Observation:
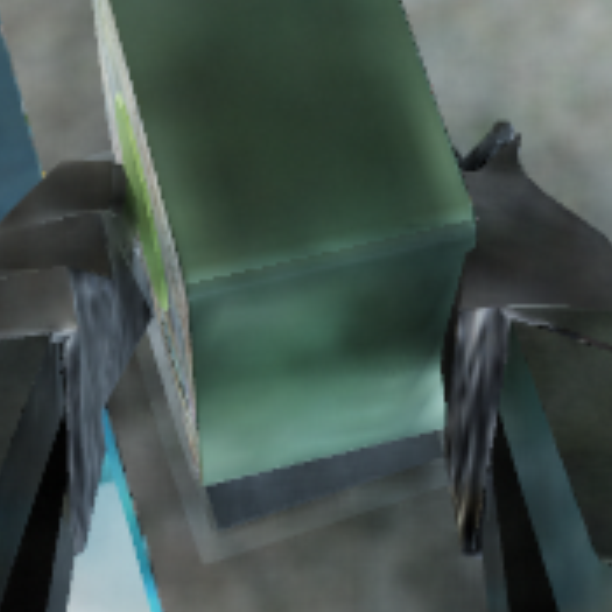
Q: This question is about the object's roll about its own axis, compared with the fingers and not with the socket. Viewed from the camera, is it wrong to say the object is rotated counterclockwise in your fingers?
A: No
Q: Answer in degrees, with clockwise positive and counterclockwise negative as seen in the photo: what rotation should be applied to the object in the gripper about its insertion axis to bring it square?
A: +15°
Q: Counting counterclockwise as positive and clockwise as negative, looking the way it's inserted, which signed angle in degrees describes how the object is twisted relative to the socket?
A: -2°
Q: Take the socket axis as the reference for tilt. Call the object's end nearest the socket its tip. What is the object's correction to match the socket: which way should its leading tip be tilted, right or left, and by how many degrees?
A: Right, 7 degrees
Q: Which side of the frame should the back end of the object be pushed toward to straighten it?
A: Left
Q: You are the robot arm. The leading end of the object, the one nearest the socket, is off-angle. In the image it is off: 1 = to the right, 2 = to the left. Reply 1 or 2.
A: 2
